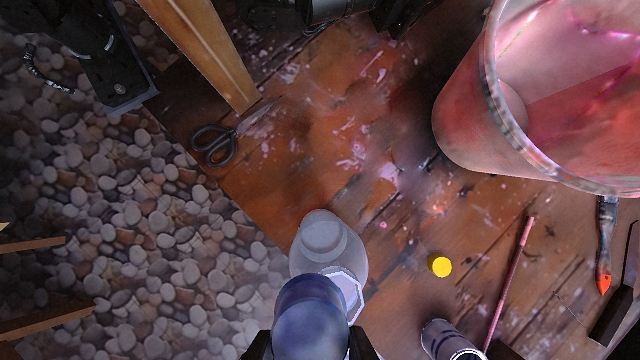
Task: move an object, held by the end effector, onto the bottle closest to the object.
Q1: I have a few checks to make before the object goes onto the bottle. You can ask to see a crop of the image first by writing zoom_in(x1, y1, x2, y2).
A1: zoom_in(230, 160, 430, 360)
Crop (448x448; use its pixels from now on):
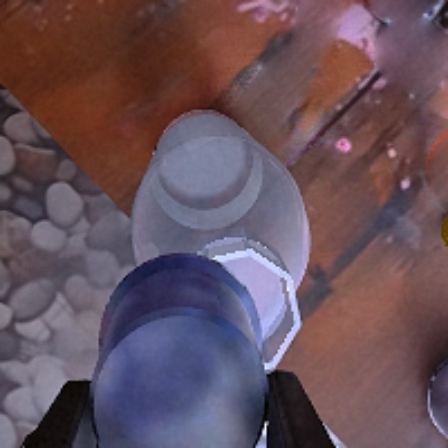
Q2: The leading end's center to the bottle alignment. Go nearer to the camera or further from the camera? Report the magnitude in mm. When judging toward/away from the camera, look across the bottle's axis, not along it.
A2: 0.3 mm nearer
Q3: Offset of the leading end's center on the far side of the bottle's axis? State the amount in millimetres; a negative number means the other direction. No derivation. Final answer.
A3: 0.3
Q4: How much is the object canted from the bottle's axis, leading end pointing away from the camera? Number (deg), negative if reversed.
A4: -2
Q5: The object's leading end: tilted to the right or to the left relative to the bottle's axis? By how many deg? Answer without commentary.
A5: 0°
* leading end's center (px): [180, 333]
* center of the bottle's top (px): [239, 313]
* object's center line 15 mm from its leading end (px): [179, 382]
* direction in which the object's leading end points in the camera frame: [-0.03, 0.04, 1.00]
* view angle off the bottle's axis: 26°
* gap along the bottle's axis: 4.6 mm
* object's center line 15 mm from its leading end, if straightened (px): [179, 379]
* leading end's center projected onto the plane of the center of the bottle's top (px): [181, 322]
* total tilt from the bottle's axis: 2°
